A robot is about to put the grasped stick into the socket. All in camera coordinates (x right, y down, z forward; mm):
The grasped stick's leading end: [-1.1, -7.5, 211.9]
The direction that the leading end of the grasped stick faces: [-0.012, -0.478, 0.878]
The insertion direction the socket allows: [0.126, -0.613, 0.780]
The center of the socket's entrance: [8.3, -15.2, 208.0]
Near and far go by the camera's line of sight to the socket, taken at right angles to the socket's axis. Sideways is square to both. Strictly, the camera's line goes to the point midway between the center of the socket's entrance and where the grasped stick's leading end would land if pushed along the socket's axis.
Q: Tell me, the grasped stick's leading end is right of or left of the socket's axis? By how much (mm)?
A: 7.7 mm left
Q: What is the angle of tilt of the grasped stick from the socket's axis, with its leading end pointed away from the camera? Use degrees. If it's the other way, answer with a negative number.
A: 10.8
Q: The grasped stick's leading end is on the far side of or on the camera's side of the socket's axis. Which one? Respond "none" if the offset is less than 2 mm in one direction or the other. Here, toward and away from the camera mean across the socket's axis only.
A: Far side
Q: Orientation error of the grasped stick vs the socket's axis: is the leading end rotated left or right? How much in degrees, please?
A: 6.3 degrees left
